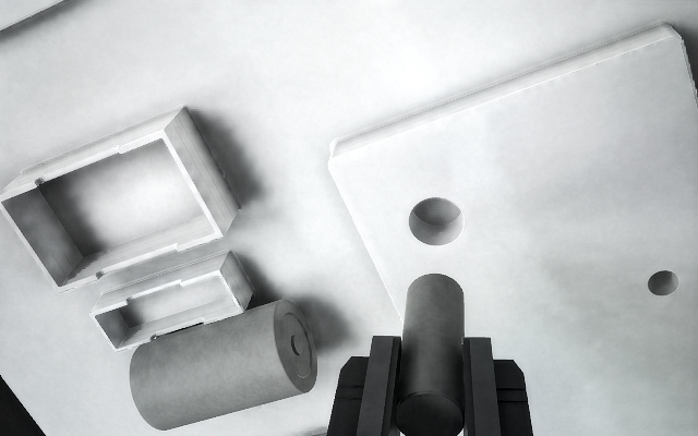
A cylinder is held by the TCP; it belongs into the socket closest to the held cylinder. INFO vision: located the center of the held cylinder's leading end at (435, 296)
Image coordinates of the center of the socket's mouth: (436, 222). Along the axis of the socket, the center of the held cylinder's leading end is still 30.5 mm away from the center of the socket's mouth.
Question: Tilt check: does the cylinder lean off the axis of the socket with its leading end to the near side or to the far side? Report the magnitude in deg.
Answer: 1 deg to the near side
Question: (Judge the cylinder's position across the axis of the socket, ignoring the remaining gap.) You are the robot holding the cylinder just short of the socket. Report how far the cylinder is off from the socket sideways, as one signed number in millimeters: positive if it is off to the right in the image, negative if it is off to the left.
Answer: +0.8 mm
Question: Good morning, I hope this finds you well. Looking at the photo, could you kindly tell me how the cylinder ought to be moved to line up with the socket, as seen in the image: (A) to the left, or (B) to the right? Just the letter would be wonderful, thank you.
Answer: A
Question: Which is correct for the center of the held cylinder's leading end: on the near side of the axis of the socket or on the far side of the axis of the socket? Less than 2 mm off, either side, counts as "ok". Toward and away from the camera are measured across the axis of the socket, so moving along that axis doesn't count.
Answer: far side
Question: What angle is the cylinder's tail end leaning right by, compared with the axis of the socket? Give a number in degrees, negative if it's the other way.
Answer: 0
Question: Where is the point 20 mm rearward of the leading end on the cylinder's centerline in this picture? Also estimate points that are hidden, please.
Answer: (433, 340)
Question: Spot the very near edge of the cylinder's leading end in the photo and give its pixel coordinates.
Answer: (436, 272)
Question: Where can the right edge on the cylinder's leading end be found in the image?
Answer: (464, 298)
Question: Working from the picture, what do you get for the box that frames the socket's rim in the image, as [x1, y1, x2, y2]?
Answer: [409, 198, 463, 245]
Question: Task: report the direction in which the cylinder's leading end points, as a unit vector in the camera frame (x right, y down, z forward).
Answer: [0.12, -0.47, 0.87]
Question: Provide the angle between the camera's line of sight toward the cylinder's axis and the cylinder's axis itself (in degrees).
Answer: 34
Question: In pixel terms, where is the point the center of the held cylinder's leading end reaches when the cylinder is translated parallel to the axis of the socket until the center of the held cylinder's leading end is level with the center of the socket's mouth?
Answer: (437, 243)
